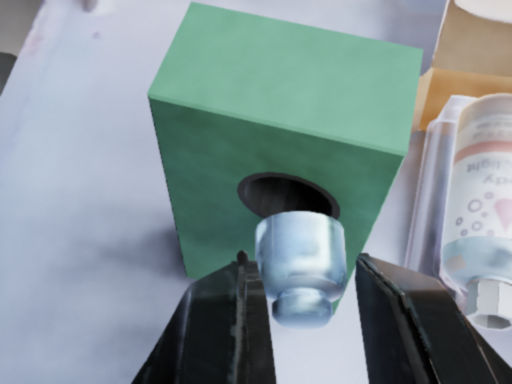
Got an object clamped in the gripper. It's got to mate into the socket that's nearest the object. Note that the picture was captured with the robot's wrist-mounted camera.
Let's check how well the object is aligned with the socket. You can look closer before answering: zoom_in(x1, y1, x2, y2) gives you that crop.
zoom_in(180, 144, 420, 384)
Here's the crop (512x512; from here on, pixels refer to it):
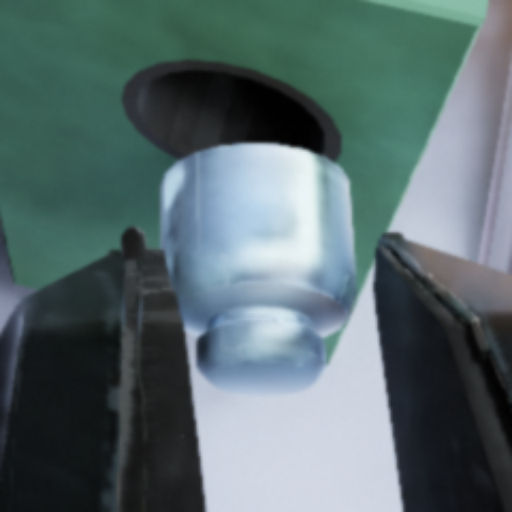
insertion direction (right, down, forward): [0.26, -0.83, 0.50]
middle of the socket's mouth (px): (230, 125)
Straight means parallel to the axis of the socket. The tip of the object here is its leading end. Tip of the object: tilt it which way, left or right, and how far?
14° to the right
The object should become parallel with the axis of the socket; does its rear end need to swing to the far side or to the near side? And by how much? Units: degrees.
far side, 2 deg
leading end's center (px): (254, 187)
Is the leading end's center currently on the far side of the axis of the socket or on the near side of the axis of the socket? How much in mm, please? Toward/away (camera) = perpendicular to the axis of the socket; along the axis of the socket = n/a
near side, 3.7 mm
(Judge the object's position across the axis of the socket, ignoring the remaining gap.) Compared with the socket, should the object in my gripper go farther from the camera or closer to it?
It should go farther from the camera.
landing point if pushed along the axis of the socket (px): (272, 116)
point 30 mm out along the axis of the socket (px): (150, 416)
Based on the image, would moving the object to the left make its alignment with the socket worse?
No
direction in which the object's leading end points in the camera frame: [0.01, -0.85, 0.53]
